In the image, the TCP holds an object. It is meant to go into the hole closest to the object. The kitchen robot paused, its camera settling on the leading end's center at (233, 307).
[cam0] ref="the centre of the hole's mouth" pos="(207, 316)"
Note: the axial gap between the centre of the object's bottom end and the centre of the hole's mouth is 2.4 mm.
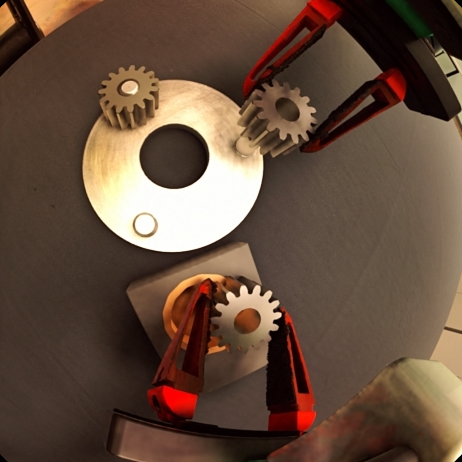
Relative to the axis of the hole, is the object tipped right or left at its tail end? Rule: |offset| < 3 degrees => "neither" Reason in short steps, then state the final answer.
Leading end at (233, 307)
20 mm back along its center line: (244, 318)
If it were straight, that would be at (244, 318)
The difference has a component of 0.2 px right
At about 1.69 px/mm, that's 0.2 / 1.69 = 0.1 mm
Its tail end leans asin(0.1 / 20) = 0° that way
Final answer: neither

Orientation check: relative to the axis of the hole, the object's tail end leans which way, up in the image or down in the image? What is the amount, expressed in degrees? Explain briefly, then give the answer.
Leading end at (233, 307)
20 mm back along its center line: (244, 318)
If it were straight, that would be at (244, 318)
The difference has a component of 0.2 px down in the image
At about 1.61 px/mm, that's 0.2 / 1.61 = 0.1 mm
Its tail end leans asin(0.1 / 20) = 0° that way
Final answer: 0 degrees

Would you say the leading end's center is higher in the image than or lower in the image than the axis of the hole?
Higher
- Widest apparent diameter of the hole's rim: 72 px
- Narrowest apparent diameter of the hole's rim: 66 px
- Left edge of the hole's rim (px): (170, 319)
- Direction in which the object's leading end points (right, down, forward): [-0.30, 0.00, 0.95]
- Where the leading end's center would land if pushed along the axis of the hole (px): (232, 305)
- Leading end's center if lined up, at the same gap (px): (208, 318)
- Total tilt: 1 degree
